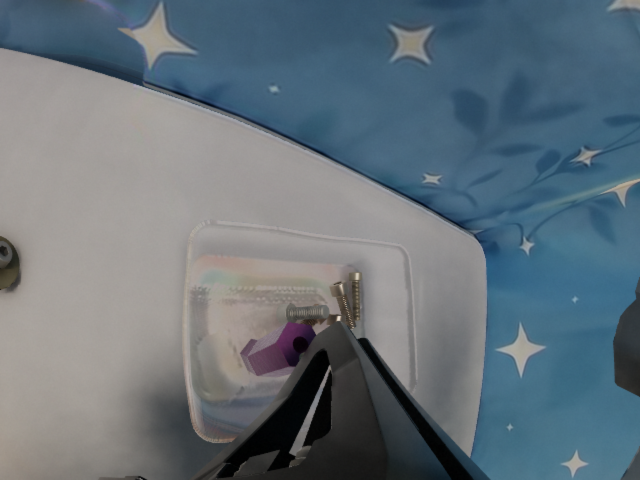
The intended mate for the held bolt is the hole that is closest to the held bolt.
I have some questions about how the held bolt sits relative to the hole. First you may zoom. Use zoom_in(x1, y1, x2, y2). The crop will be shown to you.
zoom_in(250, 320, 350, 420)
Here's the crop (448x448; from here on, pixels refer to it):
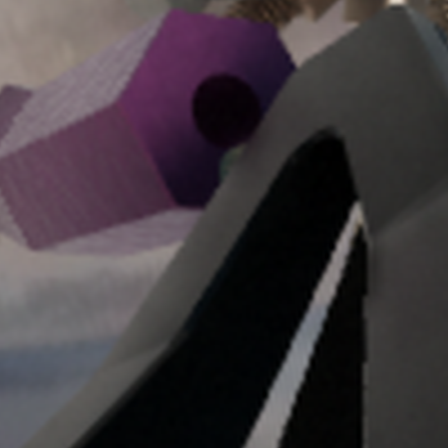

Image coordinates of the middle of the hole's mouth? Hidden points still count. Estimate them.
[227, 111]

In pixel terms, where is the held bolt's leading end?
[239, 176]

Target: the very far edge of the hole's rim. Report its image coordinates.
[258, 99]

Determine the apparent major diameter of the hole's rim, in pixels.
79 px

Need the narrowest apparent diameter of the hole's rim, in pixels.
67 px

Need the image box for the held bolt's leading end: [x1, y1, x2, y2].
[214, 147, 262, 205]

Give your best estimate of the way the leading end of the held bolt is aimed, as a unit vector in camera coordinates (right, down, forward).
[-0.65, 0.46, 0.61]

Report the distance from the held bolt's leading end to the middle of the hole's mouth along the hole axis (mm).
3 mm

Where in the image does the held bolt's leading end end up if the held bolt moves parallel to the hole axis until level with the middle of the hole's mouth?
[226, 180]

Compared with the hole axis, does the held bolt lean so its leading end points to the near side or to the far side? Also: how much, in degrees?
Unclear from this view: probably between 23.0 deg to the near side and 12.0 deg to the far side. I'd look again from closer, or from another side.

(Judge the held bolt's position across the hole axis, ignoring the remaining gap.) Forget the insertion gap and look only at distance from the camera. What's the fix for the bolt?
Move it away from the camera.

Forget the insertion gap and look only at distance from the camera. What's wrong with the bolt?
Too close to the camera.

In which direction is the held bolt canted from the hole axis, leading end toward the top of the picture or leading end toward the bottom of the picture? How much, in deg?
Unclear from this view: somewhere between 25.0 deg up and 10.0 deg down. A closer look or another angle would help.

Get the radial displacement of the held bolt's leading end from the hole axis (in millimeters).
7 mm
